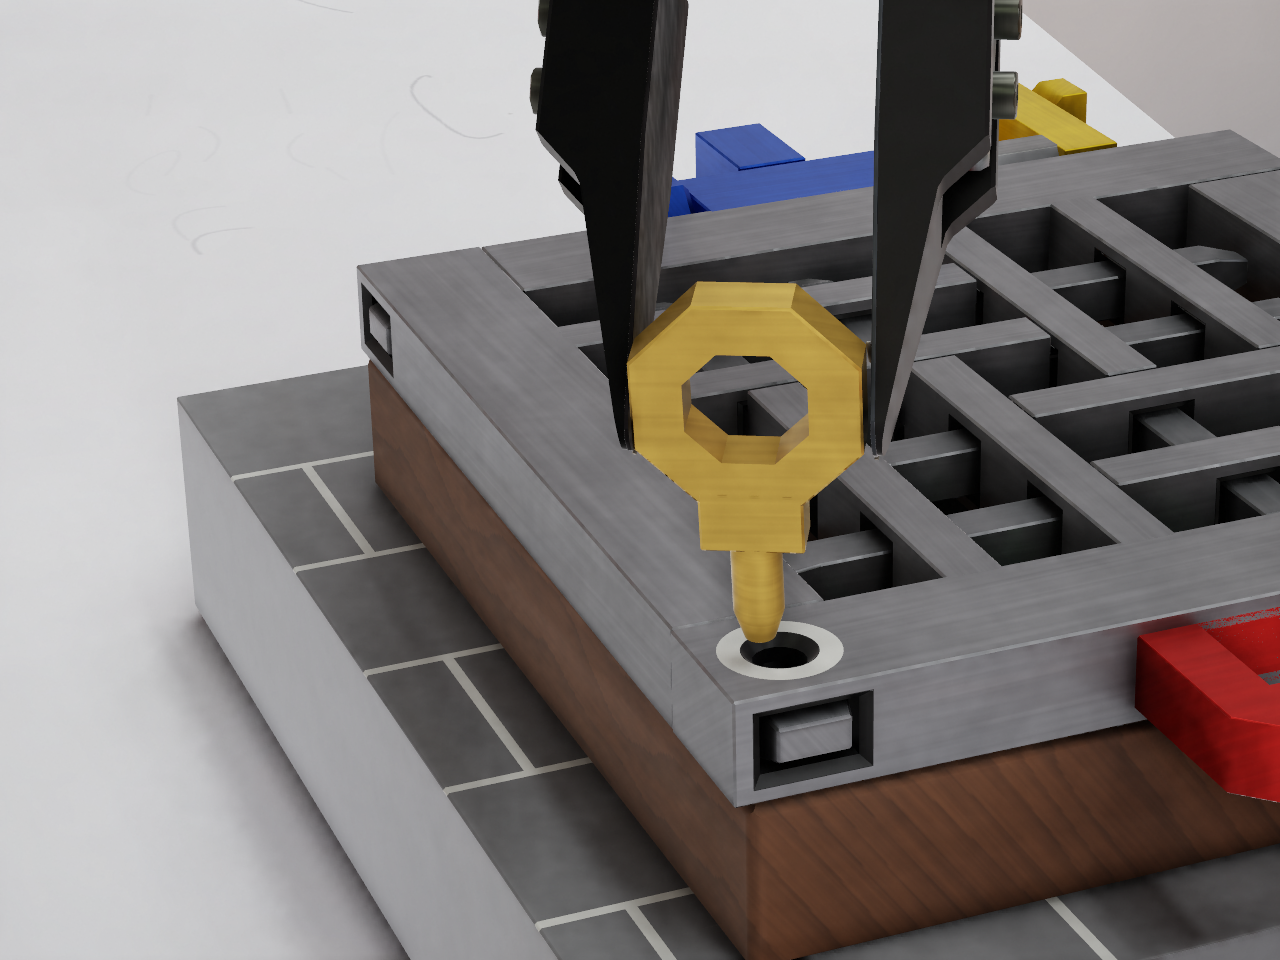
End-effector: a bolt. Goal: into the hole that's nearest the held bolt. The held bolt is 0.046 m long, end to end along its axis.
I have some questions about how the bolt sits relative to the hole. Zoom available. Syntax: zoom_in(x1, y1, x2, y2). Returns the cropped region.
zoom_in(570, 400, 930, 760)
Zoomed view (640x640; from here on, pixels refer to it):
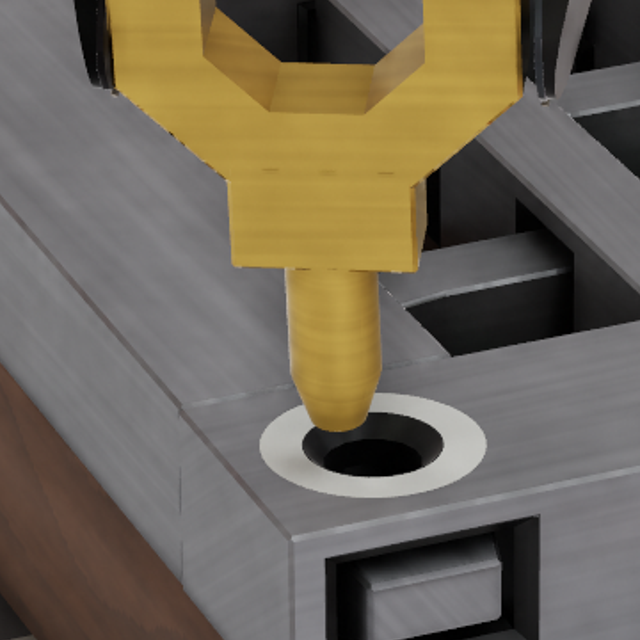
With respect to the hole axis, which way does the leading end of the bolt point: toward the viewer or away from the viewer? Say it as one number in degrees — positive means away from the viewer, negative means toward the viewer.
8
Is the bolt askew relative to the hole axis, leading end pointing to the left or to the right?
Right
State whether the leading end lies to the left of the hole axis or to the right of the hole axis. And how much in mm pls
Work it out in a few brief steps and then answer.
Leading end at (338, 418), hole at (372, 444)
Gap along the axis ≈ 3.3 mm
Pushed straight in, it lands at (339, 463)
Its miss has a component of 34.0 px to the left
Scale that way ≈ 15.17 px/mm
Offset = 34.0 / 15.17 = 2.2 mm
=> Left, 2.2 mm
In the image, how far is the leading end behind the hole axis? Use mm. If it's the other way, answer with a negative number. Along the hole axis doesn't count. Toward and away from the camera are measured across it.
-2.6
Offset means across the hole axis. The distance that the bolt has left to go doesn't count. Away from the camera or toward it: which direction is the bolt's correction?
Away from the camera.
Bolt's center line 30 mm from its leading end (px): (319, 27)
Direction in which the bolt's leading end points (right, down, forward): [0.06, 0.84, 0.53]
